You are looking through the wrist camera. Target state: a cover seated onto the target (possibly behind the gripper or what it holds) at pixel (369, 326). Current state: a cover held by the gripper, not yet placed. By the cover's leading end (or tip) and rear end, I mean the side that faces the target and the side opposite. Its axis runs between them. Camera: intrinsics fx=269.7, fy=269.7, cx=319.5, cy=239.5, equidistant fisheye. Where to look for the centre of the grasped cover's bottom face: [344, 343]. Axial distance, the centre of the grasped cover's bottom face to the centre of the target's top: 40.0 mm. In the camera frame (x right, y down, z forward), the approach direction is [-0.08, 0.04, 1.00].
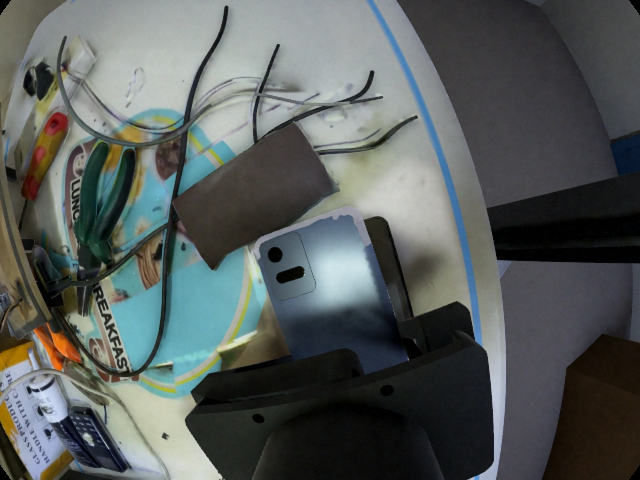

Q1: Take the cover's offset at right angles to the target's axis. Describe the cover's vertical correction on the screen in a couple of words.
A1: Move it down
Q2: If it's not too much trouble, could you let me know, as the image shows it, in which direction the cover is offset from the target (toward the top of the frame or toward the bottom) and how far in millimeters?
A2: Toward the top of the frame, 1.8 mm
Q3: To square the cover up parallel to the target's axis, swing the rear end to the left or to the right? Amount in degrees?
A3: 11° right
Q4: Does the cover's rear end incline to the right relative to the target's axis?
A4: no
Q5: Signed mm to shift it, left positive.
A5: -26.8 mm
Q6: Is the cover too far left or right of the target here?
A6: left
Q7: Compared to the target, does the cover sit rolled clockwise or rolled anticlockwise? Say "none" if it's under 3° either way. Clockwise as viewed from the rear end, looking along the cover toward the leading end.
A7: none
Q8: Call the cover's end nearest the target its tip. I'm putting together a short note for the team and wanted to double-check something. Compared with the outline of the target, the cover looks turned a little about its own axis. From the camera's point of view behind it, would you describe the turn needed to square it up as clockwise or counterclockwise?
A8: Clockwise
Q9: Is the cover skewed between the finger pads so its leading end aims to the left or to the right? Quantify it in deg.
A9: Unclear from this view: probably between 8° left and 45° right. I'd look again from closer, or from another side.
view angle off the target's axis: 22°
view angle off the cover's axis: 20°
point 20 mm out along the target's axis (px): [375, 334]
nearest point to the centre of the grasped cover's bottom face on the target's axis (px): [384, 342]
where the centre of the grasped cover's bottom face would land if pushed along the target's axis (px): [335, 326]
